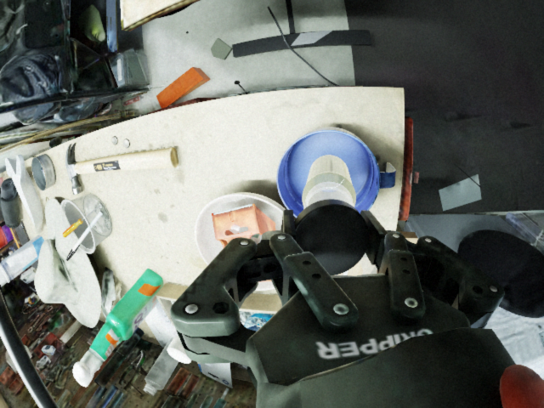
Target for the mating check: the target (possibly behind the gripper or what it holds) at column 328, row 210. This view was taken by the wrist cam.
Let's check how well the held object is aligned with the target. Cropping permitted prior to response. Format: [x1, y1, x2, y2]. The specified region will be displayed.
[250, 150, 400, 300]
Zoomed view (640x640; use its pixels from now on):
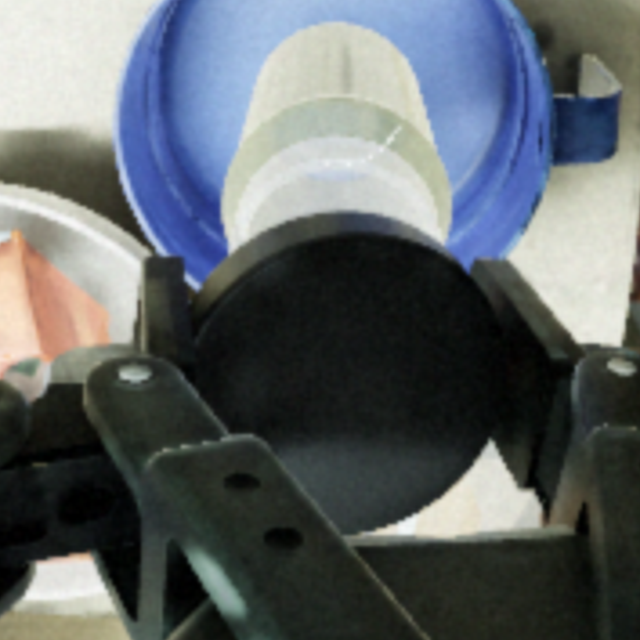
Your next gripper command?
Tilt the held object's tail end 10.8 degrees to the left and 5.7 degrees further from the camera, pivoting on its leading end. Then push it straight on.
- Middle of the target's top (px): [336, 259]
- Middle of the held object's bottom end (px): [334, 365]
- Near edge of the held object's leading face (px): [333, 210]
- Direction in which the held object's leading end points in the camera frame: [0.04, -0.31, 0.95]
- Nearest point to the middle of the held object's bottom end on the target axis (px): [334, 362]
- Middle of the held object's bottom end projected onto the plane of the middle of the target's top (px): [336, 261]
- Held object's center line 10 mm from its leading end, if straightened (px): [333, 400]
